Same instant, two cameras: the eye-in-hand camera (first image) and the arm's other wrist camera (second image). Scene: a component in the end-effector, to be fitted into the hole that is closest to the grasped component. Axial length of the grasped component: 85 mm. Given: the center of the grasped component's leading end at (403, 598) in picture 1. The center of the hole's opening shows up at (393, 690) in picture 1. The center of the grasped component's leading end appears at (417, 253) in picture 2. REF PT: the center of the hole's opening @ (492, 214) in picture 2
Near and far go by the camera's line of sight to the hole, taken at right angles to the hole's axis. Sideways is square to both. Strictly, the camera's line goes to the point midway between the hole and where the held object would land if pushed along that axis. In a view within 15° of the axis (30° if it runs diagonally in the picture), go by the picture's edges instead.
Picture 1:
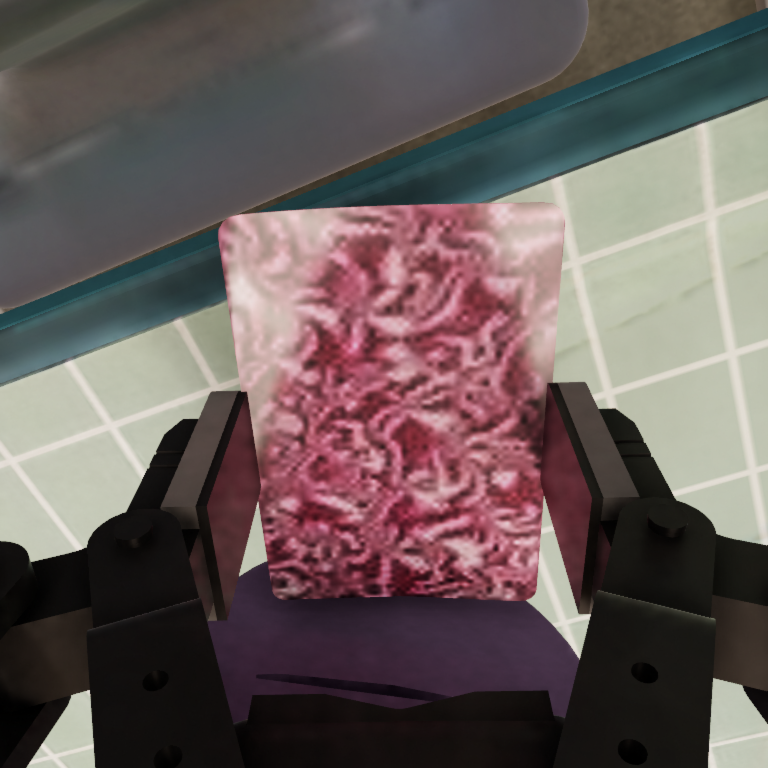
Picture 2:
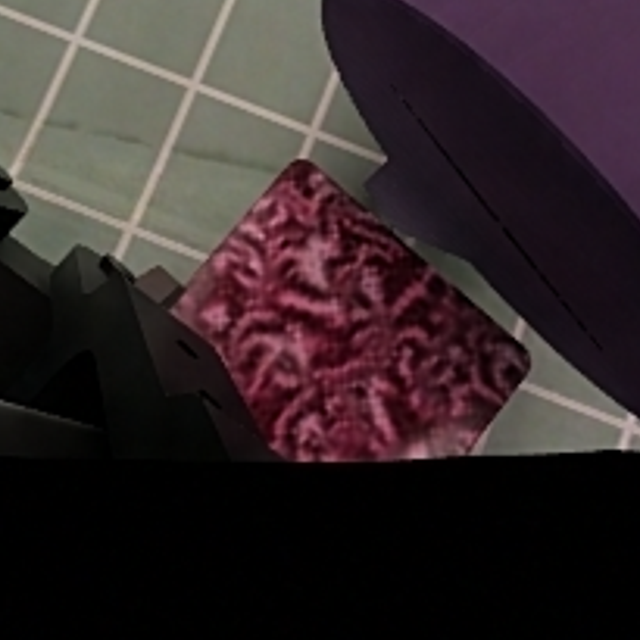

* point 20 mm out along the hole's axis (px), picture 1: (411, 622)
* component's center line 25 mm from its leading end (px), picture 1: (400, 506)
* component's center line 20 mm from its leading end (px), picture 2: (345, 340)
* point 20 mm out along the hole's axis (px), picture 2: (397, 291)
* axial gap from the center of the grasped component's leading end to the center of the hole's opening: 11.6 mm
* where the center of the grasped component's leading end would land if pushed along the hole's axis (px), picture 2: (466, 213)
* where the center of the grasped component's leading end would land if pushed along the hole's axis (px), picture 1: (394, 636)
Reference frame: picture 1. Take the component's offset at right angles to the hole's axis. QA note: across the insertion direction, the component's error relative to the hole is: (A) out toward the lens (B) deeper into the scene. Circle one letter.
B
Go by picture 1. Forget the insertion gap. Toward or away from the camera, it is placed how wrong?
Too far away from the camera
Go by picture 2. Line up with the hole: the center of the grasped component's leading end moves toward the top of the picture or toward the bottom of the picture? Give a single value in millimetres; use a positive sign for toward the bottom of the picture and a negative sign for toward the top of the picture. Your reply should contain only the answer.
2.7
